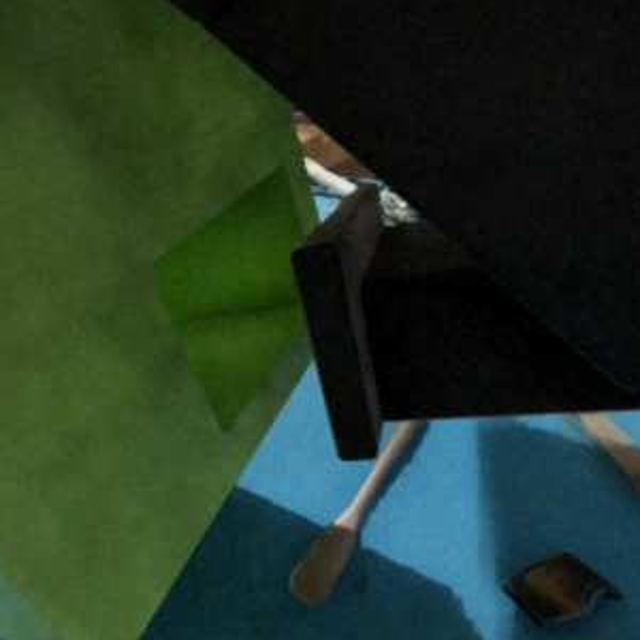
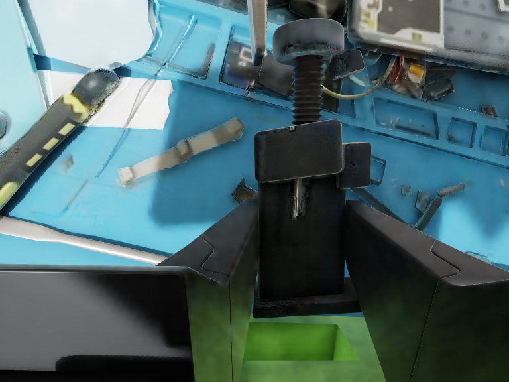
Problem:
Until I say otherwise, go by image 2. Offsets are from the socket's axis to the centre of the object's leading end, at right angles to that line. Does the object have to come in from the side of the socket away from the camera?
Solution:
Yes
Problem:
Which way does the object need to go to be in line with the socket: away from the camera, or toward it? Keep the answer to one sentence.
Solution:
It needs to go toward the camera.
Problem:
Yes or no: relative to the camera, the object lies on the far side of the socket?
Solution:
Yes
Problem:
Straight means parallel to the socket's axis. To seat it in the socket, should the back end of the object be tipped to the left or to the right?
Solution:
right
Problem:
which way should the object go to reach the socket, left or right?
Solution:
left
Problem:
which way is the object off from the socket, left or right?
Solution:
right
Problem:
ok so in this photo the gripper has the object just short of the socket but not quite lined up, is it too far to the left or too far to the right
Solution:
too far to the right
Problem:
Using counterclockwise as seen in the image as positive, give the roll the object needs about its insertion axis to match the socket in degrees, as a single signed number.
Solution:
7
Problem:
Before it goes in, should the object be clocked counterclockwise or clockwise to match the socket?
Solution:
counterclockwise
